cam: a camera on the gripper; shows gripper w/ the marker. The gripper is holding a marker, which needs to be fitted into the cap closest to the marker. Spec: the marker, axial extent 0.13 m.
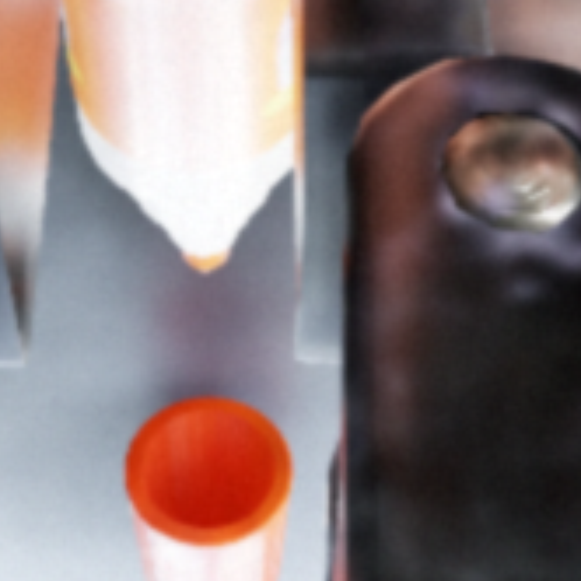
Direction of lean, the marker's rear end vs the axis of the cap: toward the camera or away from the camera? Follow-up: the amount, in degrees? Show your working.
Leading end at (206, 264)
30 mm back along its center line: (195, 69)
If it were straight, that would be at (198, 3)
The difference has a component of 61.2 px toward the camera
At about 11.36 px/mm, that's 61.2 / 11.36 = 5.4 mm
Its rear end leans asin(5.4 / 30) = 10° that way, so its leading end points away from the camera
=> 10 deg toward

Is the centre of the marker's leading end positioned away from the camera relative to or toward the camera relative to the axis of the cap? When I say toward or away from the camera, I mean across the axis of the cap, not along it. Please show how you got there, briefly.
Leading end at (206, 264), cap at (208, 467)
Gap along the axis ≈ 23.1 mm
Pushed straight in, it lands at (211, 420)
Its miss has a component of 47.2 px away from the camera
Scale that way ≈ 10.24 px/mm
Offset = 47.2 / 10.24 = 4.6 mm
=> Away

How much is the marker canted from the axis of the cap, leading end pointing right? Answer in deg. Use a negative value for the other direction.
1

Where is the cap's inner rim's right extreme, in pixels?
(275, 465)

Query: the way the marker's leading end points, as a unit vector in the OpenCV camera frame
[0.04, 0.50, 0.87]

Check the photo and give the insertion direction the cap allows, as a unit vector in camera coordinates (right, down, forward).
[0.03, 0.64, 0.76]

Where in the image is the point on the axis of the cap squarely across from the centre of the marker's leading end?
(203, 314)
